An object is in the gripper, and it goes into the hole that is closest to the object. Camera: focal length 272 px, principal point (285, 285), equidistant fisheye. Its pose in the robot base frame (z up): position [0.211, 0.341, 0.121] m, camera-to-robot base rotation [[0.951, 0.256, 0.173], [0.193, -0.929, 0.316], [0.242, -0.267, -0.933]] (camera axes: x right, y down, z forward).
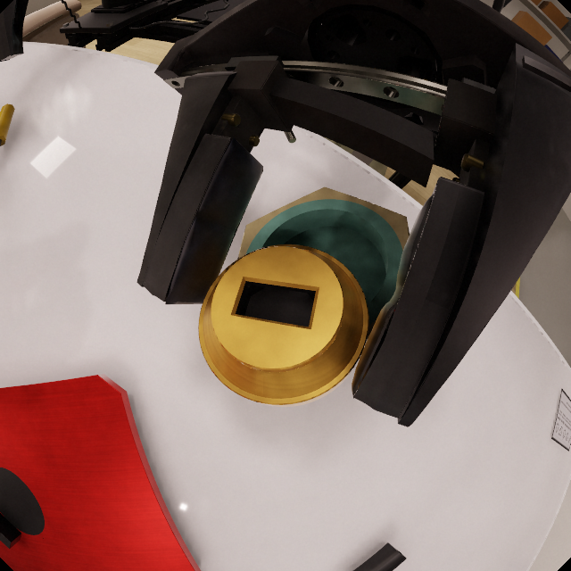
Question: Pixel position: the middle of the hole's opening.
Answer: (320, 258)
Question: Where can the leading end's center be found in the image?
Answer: (284, 327)
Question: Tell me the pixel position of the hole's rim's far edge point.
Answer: (296, 215)
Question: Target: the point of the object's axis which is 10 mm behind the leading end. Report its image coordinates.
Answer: (279, 313)
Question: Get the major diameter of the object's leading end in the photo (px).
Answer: 154
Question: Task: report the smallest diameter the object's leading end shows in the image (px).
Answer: 143
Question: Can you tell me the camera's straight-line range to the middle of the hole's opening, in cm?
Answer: 9.0 cm
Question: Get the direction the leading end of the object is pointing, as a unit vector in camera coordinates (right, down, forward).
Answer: [0.13, 0.48, 0.87]
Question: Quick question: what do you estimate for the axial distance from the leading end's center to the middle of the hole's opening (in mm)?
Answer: 7
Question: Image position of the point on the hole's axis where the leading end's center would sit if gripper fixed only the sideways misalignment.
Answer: (317, 247)
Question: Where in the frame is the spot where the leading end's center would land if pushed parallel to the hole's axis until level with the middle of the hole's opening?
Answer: (290, 334)
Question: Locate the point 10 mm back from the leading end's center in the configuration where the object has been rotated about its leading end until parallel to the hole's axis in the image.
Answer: (274, 314)
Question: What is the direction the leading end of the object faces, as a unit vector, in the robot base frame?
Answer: [0.39, -0.14, -0.91]
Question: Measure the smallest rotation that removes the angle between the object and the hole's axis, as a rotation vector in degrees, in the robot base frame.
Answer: [2, -7, 2]
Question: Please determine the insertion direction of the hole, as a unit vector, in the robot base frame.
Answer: [0.51, -0.10, -0.86]
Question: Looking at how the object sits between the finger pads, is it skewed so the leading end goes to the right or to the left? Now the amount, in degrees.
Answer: 0°
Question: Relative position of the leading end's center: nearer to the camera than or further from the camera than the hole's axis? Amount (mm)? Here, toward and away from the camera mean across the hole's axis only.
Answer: 20 mm nearer
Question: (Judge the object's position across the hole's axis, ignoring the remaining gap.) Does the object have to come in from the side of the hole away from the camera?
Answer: No
